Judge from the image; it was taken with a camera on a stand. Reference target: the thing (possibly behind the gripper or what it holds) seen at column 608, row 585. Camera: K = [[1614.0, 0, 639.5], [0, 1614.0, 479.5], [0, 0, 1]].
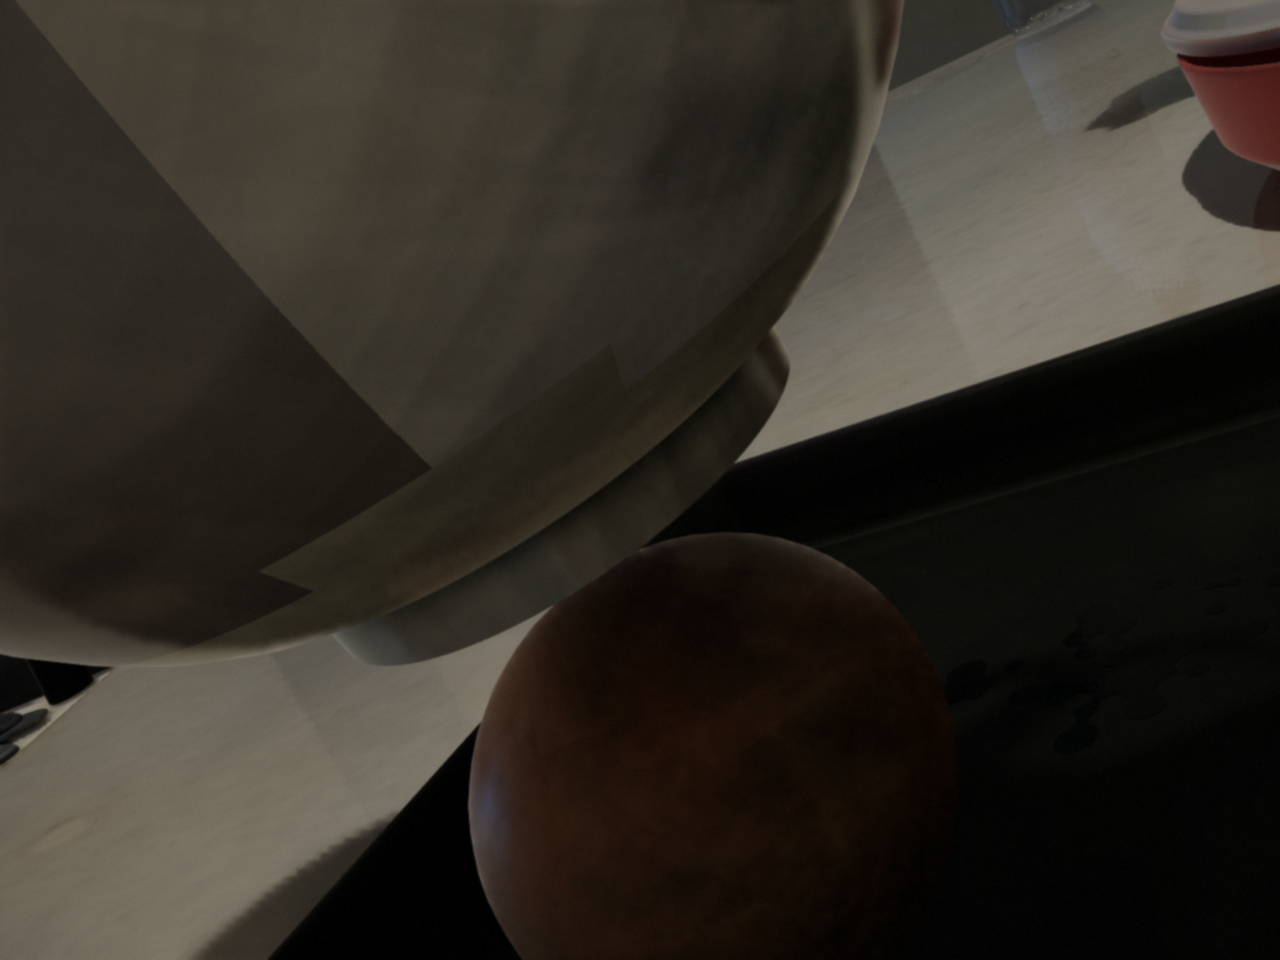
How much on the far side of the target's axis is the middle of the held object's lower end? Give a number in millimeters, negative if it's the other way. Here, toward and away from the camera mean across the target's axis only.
-0.6

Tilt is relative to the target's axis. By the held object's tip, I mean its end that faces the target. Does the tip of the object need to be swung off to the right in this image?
No.

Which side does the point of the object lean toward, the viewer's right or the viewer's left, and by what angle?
The viewer's right, 7°

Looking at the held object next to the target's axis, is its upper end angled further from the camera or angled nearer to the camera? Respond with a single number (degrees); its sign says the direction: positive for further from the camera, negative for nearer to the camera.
-6

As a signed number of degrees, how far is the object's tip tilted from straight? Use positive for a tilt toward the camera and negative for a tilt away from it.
-6°

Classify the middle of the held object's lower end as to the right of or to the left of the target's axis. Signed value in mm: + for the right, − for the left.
0.3

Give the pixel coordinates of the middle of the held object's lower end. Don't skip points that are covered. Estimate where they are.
(560, 487)

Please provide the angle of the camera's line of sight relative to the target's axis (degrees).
74

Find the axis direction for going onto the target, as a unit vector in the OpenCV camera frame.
[0.45, 0.87, 0.22]

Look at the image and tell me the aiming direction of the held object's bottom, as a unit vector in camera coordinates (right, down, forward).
[0.53, 0.78, 0.33]

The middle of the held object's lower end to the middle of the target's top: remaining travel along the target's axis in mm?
9.8 mm

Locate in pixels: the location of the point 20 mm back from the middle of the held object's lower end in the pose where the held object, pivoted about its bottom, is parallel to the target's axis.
(450, 278)

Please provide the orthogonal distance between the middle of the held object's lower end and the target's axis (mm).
0.7
